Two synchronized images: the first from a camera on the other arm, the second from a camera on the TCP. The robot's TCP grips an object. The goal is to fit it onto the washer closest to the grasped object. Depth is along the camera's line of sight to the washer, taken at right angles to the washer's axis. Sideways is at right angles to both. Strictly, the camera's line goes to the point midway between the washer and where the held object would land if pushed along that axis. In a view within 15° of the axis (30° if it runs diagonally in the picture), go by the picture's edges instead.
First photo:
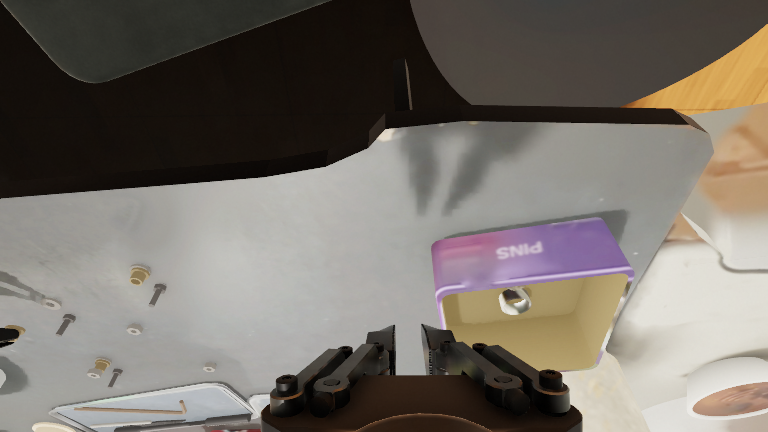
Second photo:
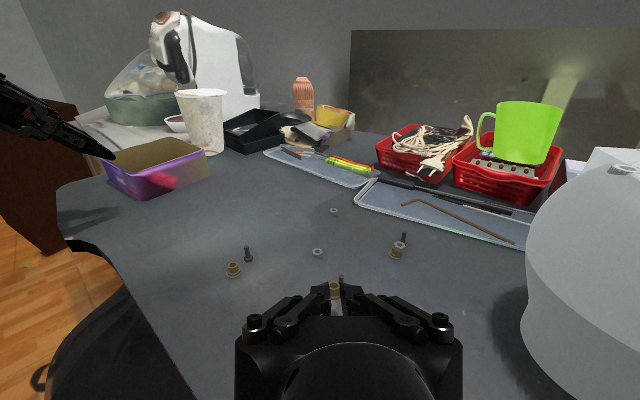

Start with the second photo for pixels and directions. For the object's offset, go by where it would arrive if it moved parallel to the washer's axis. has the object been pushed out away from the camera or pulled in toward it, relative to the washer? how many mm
pulled in toward the camera, 10.1 mm

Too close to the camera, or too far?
Too close.

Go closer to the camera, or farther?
Farther.

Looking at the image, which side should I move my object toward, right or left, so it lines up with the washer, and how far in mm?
Left, 4.6 mm

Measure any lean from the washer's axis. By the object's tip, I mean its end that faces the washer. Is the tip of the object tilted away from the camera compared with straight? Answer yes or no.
no

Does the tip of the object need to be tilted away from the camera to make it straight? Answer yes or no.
yes

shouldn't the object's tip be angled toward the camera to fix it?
no
